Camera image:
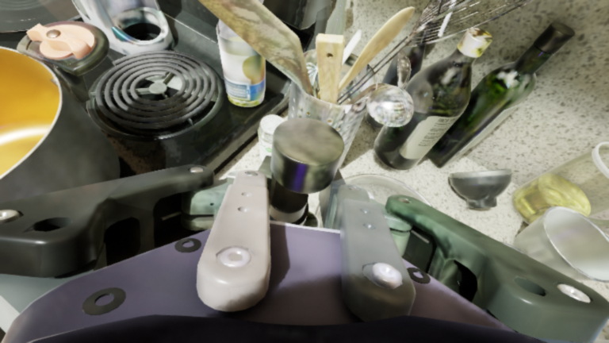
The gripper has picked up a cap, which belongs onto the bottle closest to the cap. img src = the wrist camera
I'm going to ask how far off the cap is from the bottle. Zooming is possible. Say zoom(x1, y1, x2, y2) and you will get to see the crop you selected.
zoom(240, 110, 380, 250)
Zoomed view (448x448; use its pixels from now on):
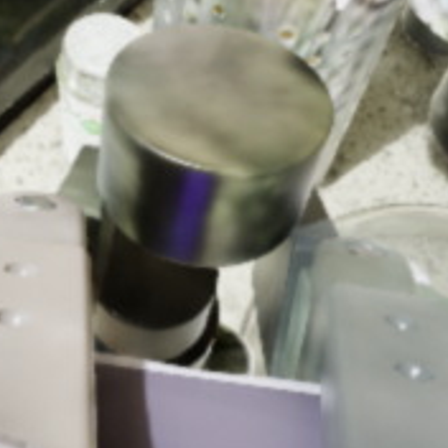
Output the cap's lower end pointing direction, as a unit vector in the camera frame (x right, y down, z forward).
[-0.15, 0.68, 0.72]
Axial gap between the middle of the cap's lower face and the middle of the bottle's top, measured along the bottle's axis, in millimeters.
36.7 mm
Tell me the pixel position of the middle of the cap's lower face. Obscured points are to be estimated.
(200, 190)
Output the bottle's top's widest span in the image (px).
132 px
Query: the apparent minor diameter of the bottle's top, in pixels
117 px
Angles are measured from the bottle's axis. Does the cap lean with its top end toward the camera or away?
away
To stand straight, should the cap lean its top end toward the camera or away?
toward
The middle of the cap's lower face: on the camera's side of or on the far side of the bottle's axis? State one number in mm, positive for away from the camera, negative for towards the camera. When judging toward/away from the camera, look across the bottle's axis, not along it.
-4.9
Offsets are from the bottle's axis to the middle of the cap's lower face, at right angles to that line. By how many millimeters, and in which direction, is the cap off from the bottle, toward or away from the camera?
4.9 mm toward the camera
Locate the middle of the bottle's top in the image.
(154, 267)
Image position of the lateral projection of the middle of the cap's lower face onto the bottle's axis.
(172, 157)
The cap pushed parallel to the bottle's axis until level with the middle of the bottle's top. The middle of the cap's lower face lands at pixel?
(176, 296)
